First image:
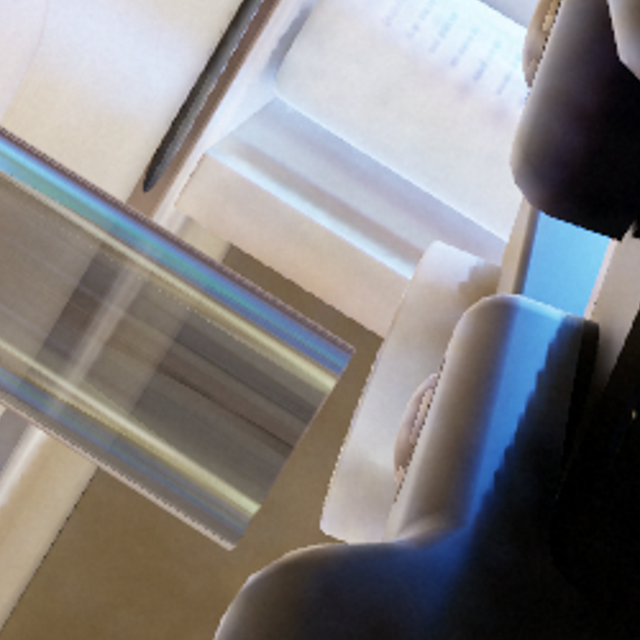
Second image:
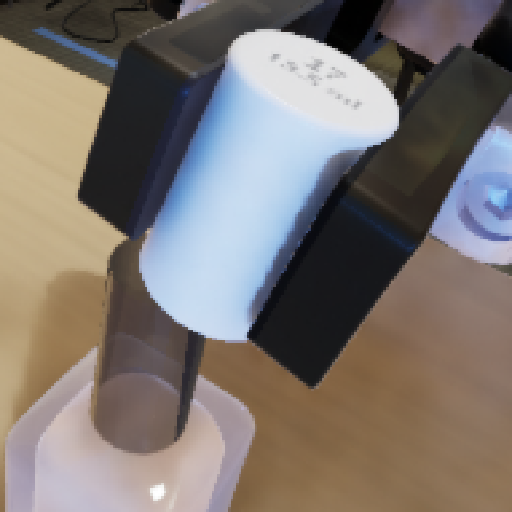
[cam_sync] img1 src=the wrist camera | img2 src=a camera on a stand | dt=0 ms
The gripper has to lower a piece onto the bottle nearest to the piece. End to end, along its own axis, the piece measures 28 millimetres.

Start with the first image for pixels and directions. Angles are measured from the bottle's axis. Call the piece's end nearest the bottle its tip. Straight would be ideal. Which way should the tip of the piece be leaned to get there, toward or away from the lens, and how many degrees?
Toward the lens, 6°
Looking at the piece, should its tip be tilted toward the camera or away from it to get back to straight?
toward
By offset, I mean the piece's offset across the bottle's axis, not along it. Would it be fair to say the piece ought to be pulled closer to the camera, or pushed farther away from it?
pushed
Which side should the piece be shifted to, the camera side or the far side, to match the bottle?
The far side, 3 mm.
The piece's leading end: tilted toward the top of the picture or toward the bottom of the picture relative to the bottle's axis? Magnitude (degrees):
down, 10 deg
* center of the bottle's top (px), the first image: (295, 449)
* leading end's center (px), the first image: (378, 384)
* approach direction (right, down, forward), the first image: [-0.85, -0.52, 0.06]
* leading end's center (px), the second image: (212, 277)
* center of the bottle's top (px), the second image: (164, 267)
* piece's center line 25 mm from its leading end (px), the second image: (306, 97)
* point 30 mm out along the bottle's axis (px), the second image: (206, 27)
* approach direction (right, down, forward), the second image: [-0.14, 0.87, 0.48]
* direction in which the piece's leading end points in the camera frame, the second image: [-0.31, 0.78, 0.54]
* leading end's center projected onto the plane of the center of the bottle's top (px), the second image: (209, 291)
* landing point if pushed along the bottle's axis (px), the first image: (347, 364)
